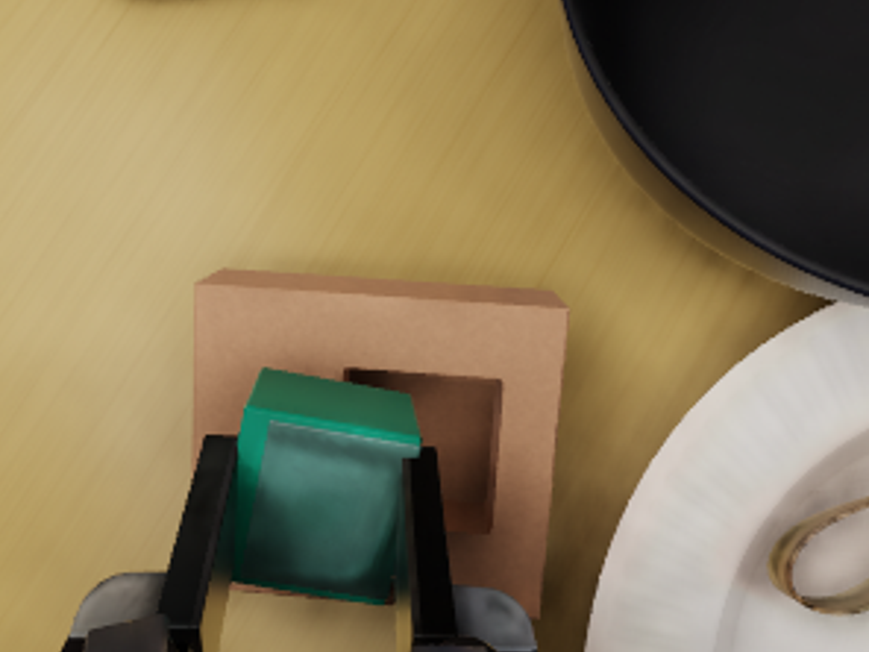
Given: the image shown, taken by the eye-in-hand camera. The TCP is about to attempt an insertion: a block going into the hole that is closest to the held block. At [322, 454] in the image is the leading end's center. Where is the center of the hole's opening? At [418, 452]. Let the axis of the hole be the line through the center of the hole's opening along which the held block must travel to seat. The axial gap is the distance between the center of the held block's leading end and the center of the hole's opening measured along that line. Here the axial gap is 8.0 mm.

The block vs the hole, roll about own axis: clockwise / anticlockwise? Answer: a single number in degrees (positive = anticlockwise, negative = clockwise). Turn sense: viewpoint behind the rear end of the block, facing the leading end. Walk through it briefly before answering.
Across its leading end, its midline runs from [247, 440] to [395, 466]
Matched to the hole, that would run from [246, 451] to [397, 456]
So it's rolled about 9° clockwise
Answer: -9

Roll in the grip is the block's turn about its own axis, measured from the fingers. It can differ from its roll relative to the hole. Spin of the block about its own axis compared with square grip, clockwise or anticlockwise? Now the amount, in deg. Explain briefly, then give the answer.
Across its leading end, its midline runs from [247, 440] to [395, 466]
Square in the fingers, that would run from [246, 451] to [397, 456]
So it's rolled about 8° clockwise
Answer: clockwise, 8°

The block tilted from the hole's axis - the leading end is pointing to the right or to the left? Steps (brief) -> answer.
Leading end at [322, 454]
20 mm back along its center line: [318, 497]
If it were straight, that would be at [306, 497]
The difference has a component of 11.6 px to the right
At about 5.17 px/mm, that's 11.6 / 5.17 = 2.2 mm
Its rear end leans asin(2.2 / 20) = 6° that way, so its leading end points to the left
Answer: left

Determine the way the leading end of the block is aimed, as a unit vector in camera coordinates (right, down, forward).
[-0.05, -0.15, 0.99]

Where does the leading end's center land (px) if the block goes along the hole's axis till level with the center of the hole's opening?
[327, 439]
